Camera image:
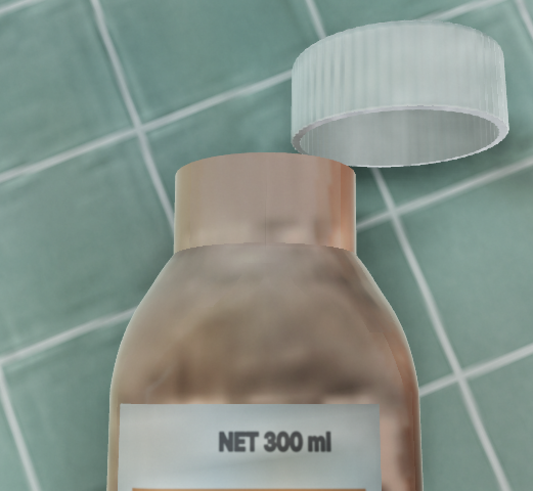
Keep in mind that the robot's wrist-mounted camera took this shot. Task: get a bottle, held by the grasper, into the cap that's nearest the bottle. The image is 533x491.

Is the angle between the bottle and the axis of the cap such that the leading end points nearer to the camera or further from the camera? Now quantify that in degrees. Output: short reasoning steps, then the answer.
If it were straight, the bottle would be seen about 77° from end-on
It's seen about 75° from end-on
Its back end leans 77 - 75 = 2° nearer to the camera, so its leading end points further from the camera
Answer: further, 2°

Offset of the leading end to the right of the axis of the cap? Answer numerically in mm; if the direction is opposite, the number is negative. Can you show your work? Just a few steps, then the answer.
Leading end at [265, 177], cap at [397, 141]
Gap along the axis ≈ 7.1 mm
Pushed straight in, it lands at [265, 142]
Its miss has a component of 131.9 px to the left
Scale that way ≈ 5.17 px/mm
Offset = 131.9 / 5.17 = 25.5 mm
Answer: -25.5
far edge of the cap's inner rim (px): [389, 165]
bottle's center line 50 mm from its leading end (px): [264, 444]
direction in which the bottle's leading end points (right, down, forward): [0.01, -0.99, 0.16]
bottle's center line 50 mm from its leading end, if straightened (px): [265, 443]
